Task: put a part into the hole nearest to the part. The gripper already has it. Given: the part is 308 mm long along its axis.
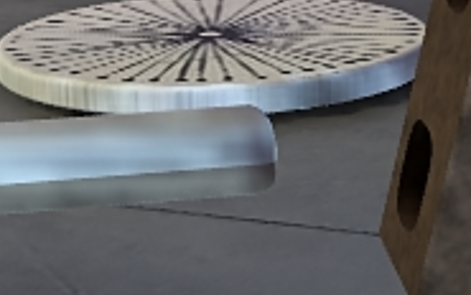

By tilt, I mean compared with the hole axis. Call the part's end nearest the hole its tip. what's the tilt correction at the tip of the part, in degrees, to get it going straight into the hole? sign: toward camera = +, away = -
+5.2°

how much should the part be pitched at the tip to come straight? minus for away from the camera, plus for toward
+5.2°

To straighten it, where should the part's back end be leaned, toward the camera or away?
It should be leaned away from the camera.

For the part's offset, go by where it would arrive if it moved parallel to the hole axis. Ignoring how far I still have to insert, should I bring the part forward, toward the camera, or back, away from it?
I should bring it forward.

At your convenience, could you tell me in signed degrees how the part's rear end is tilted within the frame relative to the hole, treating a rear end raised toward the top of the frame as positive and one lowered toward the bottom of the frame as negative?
-14.4°

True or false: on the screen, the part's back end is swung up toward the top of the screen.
False
